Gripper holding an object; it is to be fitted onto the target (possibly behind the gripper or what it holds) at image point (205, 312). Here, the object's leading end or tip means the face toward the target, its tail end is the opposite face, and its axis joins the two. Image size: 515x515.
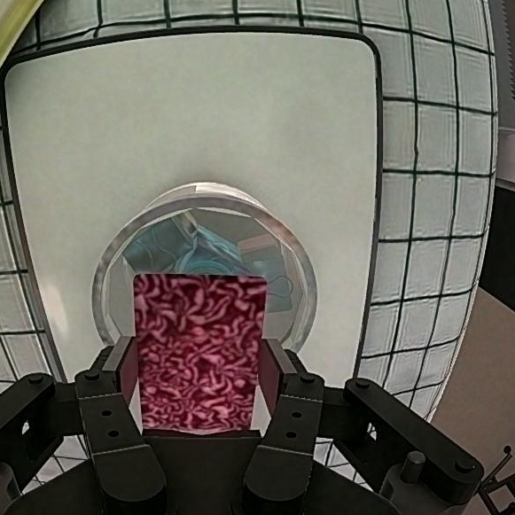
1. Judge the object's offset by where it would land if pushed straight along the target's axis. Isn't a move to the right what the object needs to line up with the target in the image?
Yes
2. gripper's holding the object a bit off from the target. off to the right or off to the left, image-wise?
to the left
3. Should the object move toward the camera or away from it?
toward
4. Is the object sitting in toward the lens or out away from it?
out
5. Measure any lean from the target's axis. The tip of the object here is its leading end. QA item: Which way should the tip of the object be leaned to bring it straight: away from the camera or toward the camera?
The tip should be leaned 5° toward the camera.
